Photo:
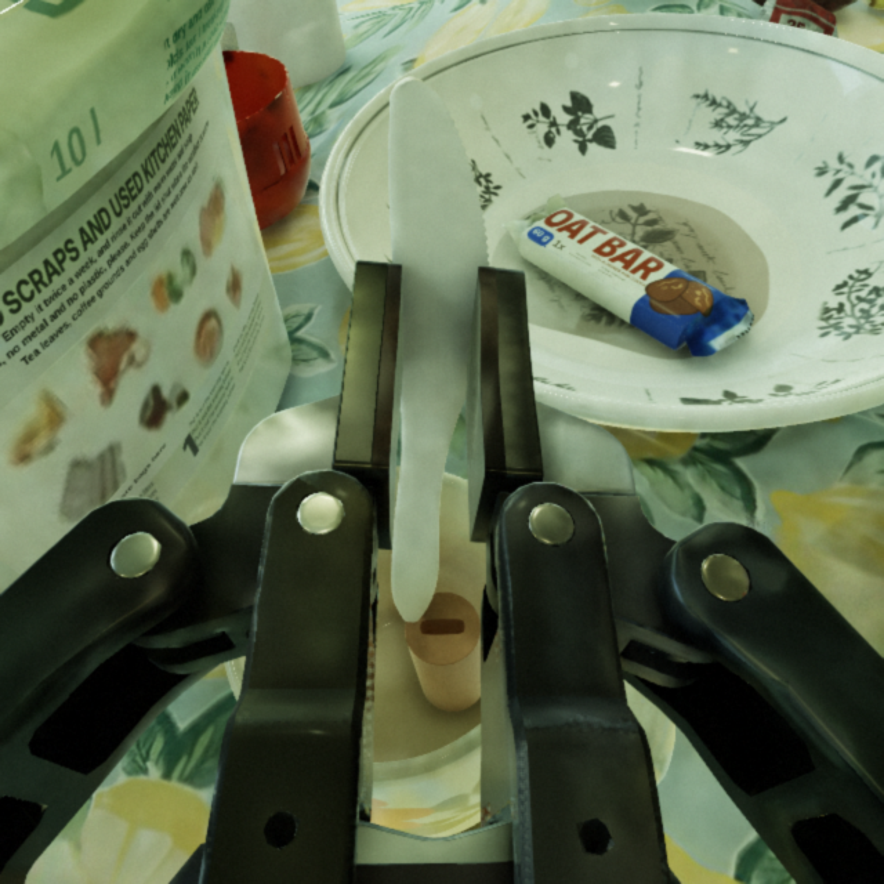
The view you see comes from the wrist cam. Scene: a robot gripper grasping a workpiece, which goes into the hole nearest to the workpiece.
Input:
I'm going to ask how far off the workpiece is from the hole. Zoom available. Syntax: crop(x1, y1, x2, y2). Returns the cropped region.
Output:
crop(330, 520, 490, 680)
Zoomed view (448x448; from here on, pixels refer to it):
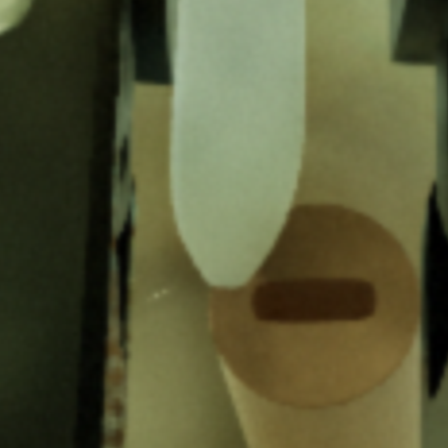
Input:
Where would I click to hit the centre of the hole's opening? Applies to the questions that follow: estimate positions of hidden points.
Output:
[314, 300]
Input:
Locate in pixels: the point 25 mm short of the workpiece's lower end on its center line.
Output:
[233, 179]
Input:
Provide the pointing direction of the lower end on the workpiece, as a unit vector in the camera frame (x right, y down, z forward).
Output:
[-0.06, 0.61, 0.79]
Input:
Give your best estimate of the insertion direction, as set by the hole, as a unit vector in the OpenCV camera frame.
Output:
[0.08, 0.61, 0.79]
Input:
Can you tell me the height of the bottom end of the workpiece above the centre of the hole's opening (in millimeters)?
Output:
4.4
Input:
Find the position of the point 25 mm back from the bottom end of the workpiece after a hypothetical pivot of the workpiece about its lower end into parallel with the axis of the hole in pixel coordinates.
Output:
[196, 179]
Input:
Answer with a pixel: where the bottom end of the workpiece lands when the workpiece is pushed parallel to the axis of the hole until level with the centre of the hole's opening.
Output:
[231, 297]
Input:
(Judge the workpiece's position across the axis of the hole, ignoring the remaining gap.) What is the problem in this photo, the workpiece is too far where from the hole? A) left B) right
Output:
A
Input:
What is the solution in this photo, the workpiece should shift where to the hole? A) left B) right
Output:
B
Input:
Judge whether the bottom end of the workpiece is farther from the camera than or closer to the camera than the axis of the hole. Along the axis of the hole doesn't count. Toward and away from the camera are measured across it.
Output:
farther
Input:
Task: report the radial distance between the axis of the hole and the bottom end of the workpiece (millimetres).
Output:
9.2
